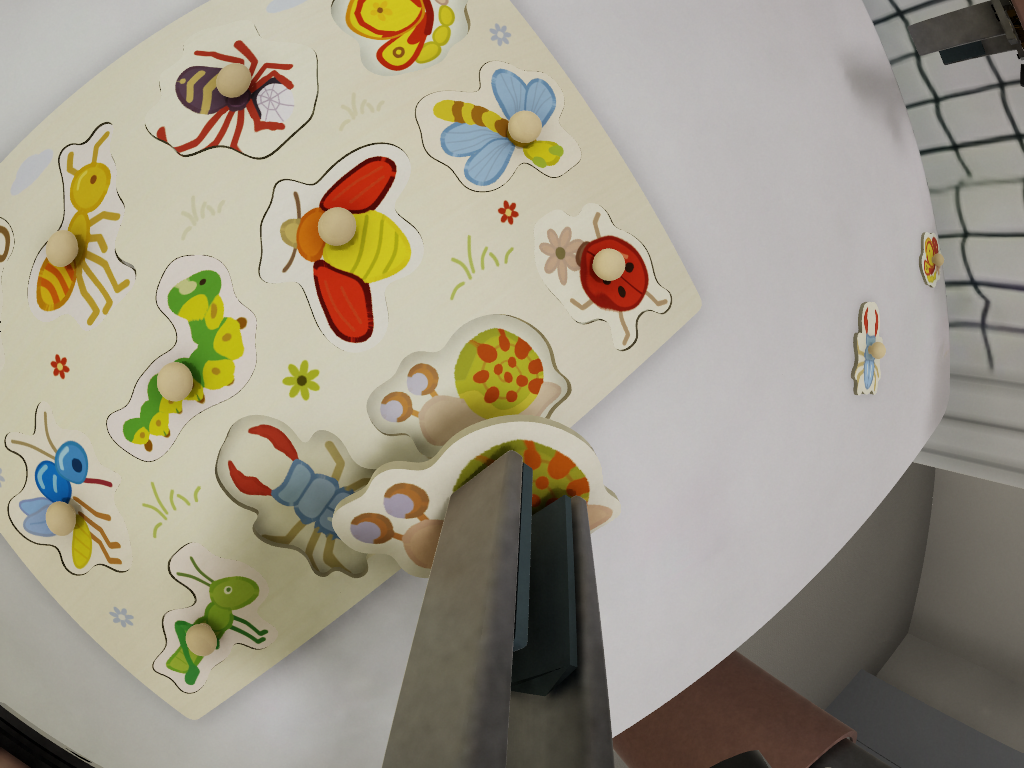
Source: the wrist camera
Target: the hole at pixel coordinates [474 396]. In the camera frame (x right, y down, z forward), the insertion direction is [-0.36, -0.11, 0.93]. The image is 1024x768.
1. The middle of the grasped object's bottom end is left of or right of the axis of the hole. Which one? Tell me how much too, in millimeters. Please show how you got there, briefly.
Leading end at (476, 511), hole at (474, 396)
Gap along the axis ≈ 48.0 mm
Pushed straight in, it lands at (437, 463)
Its miss has a component of 38.6 px left
Scale that way ≈ 2.75 px/mm
Offset = 38.6 / 2.75 = 14.0 mm
So: 14.0 mm left
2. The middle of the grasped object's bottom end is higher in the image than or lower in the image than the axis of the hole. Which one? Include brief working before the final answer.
Leading end at (476, 511), hole at (474, 396)
Gap along the axis ≈ 48.0 mm
Pushed straight in, it lands at (437, 463)
Its miss has a component of 64.4 px down in the image
Scale that way ≈ 2.77 px/mm
Offset = 64.4 / 2.77 = 23.2 mm
So: Lower
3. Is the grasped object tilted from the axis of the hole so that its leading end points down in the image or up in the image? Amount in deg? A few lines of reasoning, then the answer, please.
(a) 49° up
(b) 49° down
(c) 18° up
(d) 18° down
Leading end at (476, 511)
10 mm back along its center line: (479, 537)
If it were straight, that would be at (488, 526)
The difference has a component of 11.3 px down in the image
At about 3.7 px/mm, that's 11.3 / 3.7 = 3.1 mm
Its tail end leans asin(3.1 / 10) = 18° that way, so its leading end points up in the image
So: c
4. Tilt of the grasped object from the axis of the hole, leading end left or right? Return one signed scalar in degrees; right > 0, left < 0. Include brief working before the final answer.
Leading end at (476, 511)
10 mm back along its center line: (479, 537)
If it were straight, that would be at (488, 526)
The difference has a component of 8.7 px left
At about 3.96 px/mm, that's 8.7 / 3.96 = 2.2 mm
Its tail end leans asin(2.2 / 10) = 13° that way, so its leading end points right
So: 13
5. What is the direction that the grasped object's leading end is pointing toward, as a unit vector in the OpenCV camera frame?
[-0.13, -0.41, 0.90]
